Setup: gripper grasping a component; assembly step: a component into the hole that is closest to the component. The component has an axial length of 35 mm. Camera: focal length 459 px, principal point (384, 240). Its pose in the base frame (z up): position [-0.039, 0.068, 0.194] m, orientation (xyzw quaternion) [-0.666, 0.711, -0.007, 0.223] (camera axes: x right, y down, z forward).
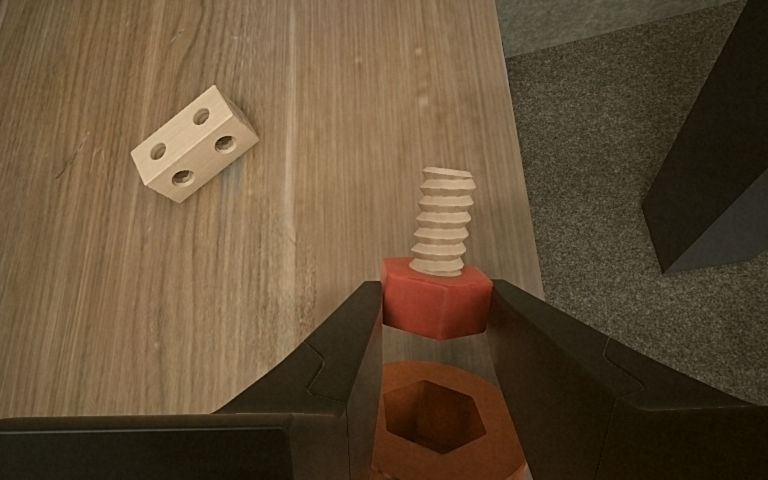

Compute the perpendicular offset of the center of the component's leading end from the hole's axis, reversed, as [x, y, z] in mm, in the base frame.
[8.3, -3.5, -14.5]
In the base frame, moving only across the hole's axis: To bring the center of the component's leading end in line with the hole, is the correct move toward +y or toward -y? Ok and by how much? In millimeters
-y, 4 mm
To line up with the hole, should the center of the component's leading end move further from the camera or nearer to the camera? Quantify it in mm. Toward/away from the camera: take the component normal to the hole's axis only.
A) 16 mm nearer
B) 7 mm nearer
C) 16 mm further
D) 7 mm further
C
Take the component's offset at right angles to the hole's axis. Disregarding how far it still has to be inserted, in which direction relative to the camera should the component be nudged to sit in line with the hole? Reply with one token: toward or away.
away
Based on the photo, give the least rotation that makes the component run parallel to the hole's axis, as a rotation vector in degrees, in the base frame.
[-1, -6, -2]
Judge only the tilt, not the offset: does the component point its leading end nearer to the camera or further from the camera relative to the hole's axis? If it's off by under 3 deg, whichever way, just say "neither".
nearer
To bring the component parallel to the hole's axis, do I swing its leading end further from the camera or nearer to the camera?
further
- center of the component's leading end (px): (428, 318)
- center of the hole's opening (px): (432, 412)
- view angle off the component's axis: 70 deg
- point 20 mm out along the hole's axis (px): (442, 353)
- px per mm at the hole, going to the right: 3.4
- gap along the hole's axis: 38 mm
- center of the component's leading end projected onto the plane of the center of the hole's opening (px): (409, 448)
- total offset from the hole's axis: 17 mm
